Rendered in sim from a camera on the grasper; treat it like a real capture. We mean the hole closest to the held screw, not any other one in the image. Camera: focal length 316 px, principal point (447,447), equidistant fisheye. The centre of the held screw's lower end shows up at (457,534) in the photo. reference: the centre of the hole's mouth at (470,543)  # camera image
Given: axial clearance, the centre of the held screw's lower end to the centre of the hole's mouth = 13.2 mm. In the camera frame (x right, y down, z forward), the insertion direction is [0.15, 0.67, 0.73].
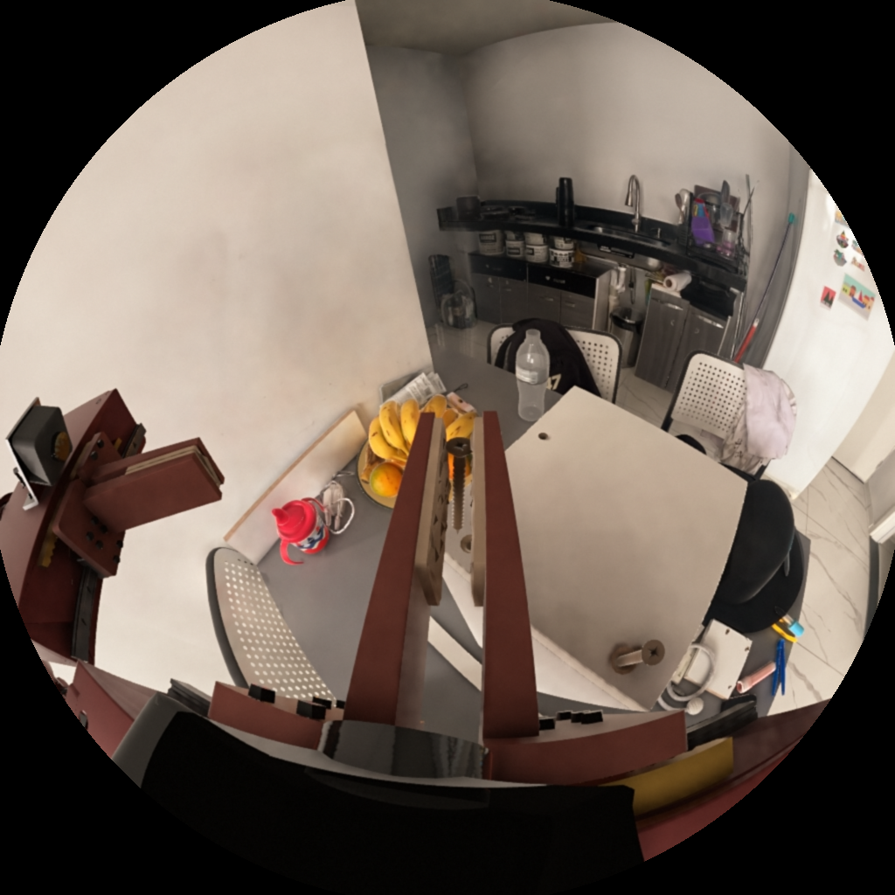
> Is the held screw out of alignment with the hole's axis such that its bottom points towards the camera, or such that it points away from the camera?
Towards

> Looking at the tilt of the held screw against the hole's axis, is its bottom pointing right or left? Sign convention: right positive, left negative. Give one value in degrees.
-9.5

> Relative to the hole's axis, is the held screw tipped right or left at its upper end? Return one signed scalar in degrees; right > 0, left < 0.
9.5

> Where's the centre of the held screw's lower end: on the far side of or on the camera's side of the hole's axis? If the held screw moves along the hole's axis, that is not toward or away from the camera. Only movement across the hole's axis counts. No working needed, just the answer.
Camera's side
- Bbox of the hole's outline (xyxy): [461, 535, 479, 551]
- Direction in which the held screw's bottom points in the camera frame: [0.01, 0.79, 0.61]
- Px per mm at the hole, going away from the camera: 2.4
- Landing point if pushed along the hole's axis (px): (461,550)
